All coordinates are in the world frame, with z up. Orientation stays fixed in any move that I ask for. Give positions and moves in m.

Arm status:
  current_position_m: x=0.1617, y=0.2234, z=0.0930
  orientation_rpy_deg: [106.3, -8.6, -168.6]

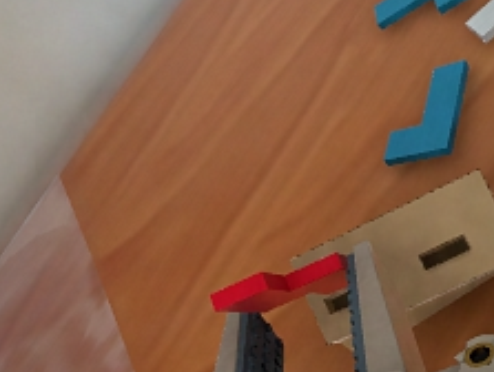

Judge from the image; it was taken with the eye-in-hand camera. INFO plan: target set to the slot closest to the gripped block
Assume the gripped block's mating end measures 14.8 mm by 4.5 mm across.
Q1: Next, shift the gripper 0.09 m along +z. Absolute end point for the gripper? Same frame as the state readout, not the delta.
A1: x=0.1617, y=0.2234, z=0.1830
